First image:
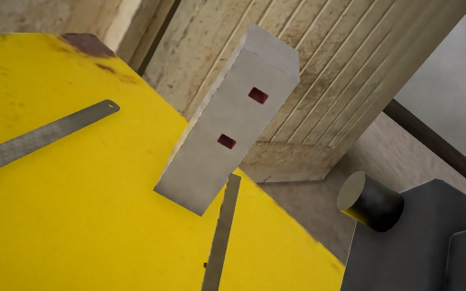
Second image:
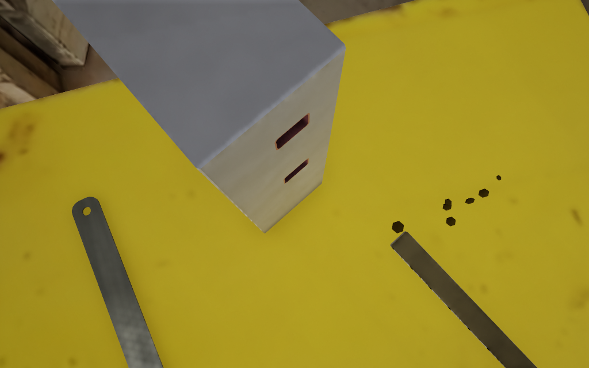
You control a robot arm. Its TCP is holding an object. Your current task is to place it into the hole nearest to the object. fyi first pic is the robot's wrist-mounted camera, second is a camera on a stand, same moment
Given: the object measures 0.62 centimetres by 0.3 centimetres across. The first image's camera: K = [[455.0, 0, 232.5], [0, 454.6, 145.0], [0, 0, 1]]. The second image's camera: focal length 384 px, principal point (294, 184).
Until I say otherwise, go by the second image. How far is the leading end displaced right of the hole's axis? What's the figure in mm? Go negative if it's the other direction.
8
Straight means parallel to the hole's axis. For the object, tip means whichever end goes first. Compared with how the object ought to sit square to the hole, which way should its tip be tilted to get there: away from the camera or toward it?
Away from the camera
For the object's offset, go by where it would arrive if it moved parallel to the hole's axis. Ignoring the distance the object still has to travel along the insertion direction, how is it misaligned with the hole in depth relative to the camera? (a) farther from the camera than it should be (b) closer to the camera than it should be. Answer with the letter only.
b
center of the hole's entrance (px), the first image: (226, 141)
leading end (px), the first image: (235, 176)
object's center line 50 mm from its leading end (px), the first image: (218, 249)
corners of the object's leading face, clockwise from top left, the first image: (230, 172), (241, 176), (239, 180), (228, 176)
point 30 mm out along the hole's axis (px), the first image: (219, 168)
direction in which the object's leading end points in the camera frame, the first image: [0.14, -0.54, 0.83]
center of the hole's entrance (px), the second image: (296, 171)
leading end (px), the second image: (397, 238)
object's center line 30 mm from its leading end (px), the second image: (474, 318)
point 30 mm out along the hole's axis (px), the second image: (364, 244)
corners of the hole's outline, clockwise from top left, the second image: (284, 178), (307, 158), (307, 164), (285, 183)
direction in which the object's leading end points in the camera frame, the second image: [-0.68, -0.73, 0.11]
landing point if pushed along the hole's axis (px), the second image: (315, 151)
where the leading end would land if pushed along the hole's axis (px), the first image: (241, 143)
